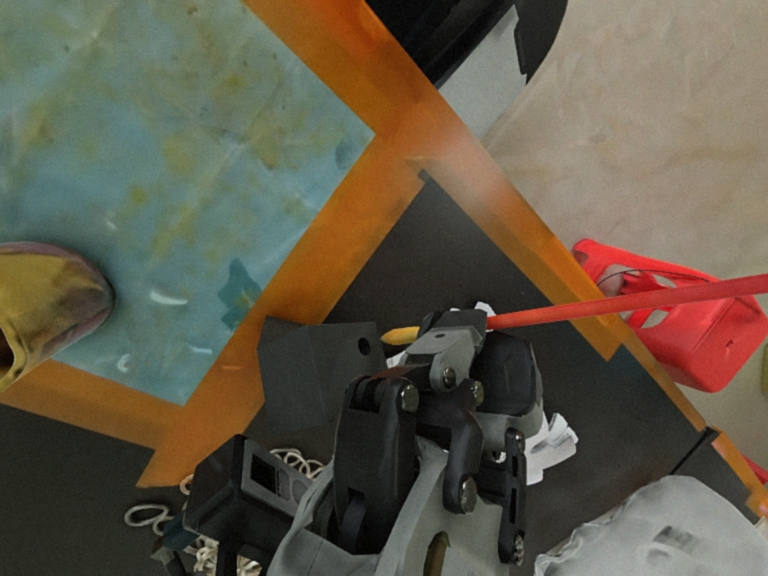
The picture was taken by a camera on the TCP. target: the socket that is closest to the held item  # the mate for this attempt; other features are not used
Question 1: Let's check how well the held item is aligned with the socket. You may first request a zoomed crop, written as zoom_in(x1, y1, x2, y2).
zoom_in(330, 300, 430, 400)
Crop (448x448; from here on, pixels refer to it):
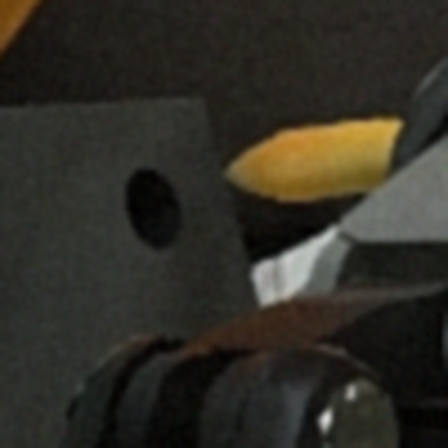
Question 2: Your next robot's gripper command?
Tilt the held item's tail end 10° up in the image and 3° farther from the camera, pivoting on its leading end. Shift the held item 1 mm down in the image and 10 mm closer to the camera. Then guide it straight in.
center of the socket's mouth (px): (154, 209)
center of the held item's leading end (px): (225, 175)
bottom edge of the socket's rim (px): (168, 249)
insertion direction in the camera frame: [-0.77, 0.38, 0.51]
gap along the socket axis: 6 mm
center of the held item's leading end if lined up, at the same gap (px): (186, 196)
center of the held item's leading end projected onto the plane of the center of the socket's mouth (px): (193, 187)
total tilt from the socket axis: 10°
